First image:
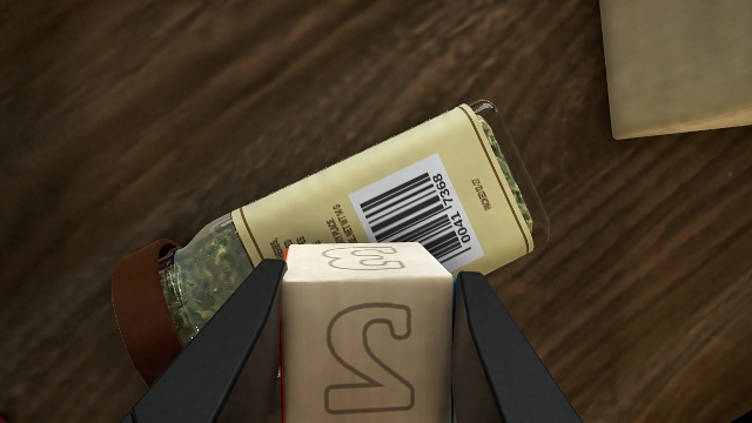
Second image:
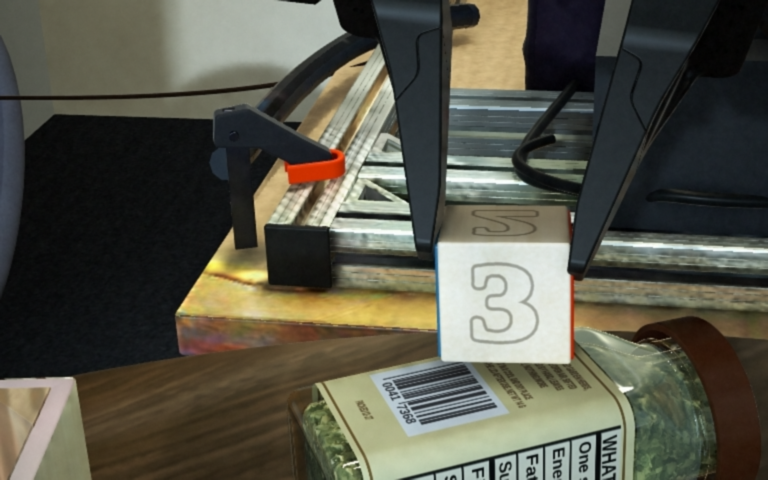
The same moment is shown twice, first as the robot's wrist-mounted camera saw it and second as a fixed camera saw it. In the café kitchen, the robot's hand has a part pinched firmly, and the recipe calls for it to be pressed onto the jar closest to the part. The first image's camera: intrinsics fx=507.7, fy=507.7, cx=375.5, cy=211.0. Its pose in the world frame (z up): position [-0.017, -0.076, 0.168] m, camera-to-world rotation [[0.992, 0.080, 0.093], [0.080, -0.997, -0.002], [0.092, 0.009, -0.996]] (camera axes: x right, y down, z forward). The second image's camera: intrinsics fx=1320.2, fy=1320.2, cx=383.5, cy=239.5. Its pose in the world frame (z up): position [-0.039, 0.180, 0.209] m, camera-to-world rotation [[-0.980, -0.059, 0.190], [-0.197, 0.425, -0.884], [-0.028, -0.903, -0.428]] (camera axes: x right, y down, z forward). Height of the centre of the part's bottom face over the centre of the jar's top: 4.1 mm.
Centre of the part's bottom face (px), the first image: (355, 304)
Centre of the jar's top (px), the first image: (357, 245)
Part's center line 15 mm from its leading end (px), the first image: (360, 327)
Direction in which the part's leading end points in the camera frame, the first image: [-0.11, -0.13, 0.99]
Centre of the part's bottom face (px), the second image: (506, 339)
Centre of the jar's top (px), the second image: (501, 383)
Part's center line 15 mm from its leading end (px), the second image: (506, 281)
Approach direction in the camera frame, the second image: [0.03, 0.90, 0.43]
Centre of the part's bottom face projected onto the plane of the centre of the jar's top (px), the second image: (506, 354)
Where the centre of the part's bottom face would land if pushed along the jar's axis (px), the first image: (354, 301)

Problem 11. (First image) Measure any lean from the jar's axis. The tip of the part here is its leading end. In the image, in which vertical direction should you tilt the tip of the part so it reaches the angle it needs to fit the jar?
Down

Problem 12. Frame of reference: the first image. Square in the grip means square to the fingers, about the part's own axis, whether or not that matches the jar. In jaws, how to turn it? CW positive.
+4°

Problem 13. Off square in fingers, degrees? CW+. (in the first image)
-4°

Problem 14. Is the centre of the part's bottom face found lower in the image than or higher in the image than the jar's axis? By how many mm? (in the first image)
13 mm lower

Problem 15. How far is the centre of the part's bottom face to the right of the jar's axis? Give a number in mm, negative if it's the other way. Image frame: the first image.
-1
